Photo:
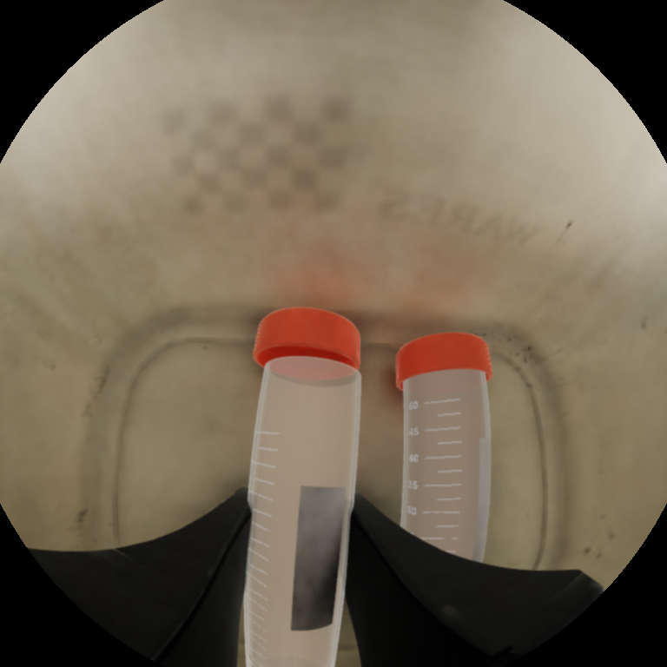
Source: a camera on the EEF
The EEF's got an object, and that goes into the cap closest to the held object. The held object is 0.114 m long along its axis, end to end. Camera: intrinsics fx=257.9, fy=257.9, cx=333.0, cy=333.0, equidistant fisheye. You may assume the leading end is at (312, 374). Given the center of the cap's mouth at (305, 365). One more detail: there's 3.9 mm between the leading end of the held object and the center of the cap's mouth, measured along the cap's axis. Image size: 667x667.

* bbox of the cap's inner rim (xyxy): [257, 345, 355, 379]
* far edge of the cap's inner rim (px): (305, 378)
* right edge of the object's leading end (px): (360, 379)
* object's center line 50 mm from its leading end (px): (297, 538)
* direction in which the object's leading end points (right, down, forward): [0.07, -0.89, 0.46]
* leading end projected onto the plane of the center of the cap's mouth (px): (313, 362)
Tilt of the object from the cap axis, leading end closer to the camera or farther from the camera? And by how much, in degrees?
farther, 1°
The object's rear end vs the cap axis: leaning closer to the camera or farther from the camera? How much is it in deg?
closer, 1°
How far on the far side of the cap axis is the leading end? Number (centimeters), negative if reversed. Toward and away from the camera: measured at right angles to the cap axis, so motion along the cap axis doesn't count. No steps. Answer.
-0.33
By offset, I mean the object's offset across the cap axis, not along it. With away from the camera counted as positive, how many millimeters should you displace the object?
3.3 mm
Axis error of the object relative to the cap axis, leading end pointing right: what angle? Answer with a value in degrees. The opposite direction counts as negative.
1
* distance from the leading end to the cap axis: 0.41 cm
